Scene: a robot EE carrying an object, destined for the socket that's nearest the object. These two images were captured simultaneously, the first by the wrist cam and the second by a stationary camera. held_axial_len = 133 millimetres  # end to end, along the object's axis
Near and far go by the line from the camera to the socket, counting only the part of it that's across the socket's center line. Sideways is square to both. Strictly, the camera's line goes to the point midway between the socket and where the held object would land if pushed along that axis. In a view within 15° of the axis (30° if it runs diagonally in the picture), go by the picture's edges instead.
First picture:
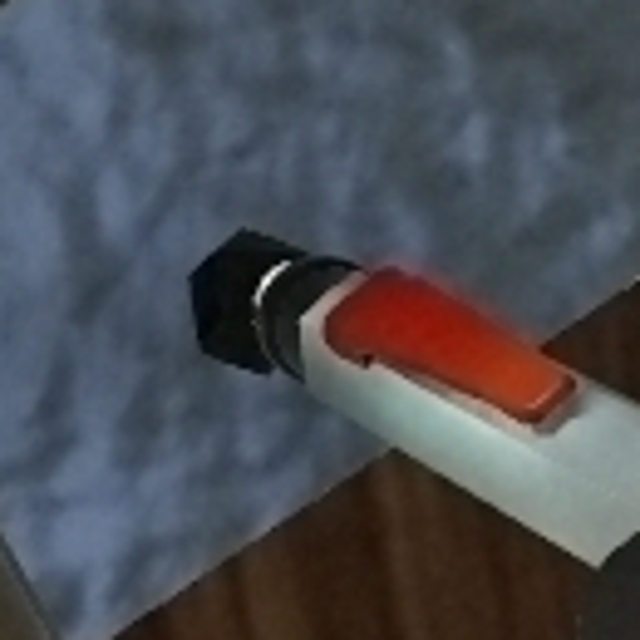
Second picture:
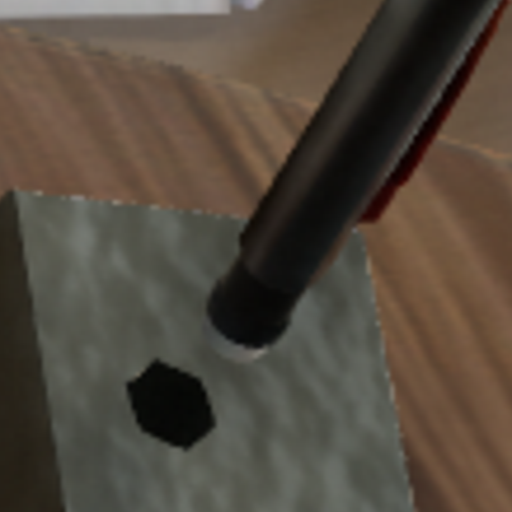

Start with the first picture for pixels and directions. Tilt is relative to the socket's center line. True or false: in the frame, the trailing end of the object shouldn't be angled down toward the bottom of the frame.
True
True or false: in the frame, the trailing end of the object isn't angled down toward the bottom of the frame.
False
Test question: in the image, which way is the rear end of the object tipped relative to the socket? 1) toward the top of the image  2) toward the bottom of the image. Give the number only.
2
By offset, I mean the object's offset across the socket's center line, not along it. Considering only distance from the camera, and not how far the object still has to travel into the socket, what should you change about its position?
Move it farther from the camera
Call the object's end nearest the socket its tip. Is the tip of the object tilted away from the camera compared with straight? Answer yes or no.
yes
